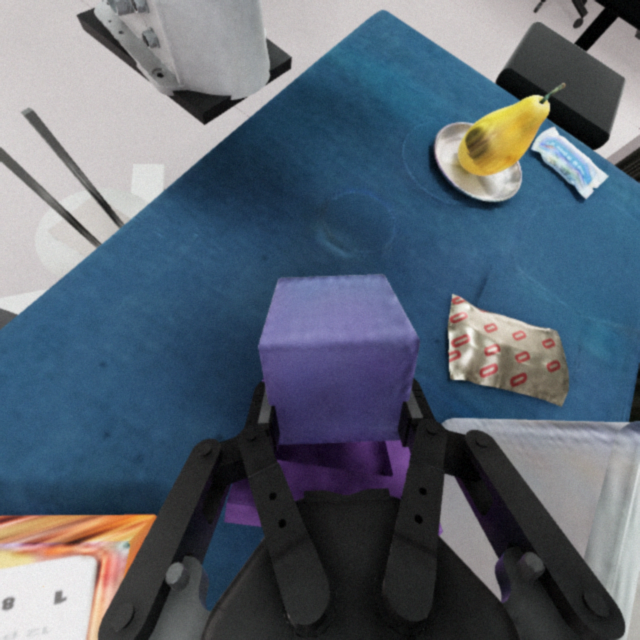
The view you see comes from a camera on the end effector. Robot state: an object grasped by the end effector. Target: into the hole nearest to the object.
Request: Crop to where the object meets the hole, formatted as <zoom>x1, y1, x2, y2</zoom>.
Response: <zoom>170, 230, 450, 510</zoom>
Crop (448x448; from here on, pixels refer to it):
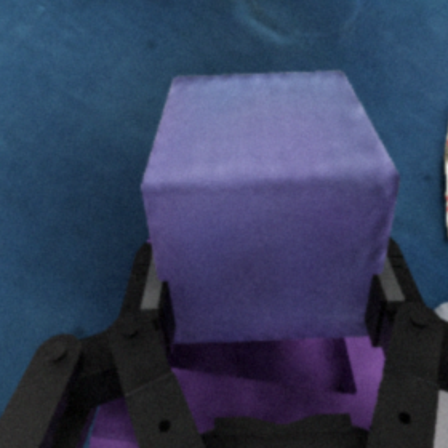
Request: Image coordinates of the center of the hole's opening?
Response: (255, 295)
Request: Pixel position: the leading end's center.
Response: (263, 263)
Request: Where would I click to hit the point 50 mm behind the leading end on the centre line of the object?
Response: (262, 164)
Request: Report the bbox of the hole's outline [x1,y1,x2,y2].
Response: [152, 223, 358, 395]
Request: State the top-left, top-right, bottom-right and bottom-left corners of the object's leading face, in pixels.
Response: (187, 208), (330, 204), (369, 340), (168, 346)
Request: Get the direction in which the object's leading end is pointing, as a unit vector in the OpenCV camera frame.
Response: [0.03, 0.85, 0.53]
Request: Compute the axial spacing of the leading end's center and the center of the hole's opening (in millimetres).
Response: 13.5 mm
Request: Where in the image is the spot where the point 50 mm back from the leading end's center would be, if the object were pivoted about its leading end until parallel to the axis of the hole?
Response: (296, 162)
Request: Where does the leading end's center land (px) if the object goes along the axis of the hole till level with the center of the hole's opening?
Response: (255, 286)
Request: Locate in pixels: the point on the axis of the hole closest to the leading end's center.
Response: (262, 272)
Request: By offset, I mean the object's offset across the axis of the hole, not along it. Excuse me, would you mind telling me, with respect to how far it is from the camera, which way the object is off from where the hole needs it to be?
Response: Too far from the camera
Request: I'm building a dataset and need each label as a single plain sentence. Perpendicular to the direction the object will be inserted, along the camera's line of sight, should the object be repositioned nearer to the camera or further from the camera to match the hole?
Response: It should be repositioned nearer to the camera.
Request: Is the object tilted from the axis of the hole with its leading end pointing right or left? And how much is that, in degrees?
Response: right, 13°
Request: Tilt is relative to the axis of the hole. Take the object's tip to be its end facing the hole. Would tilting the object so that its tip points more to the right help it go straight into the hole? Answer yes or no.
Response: no
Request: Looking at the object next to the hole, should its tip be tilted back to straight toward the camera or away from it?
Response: Its tip should be tilted back toward the camera.
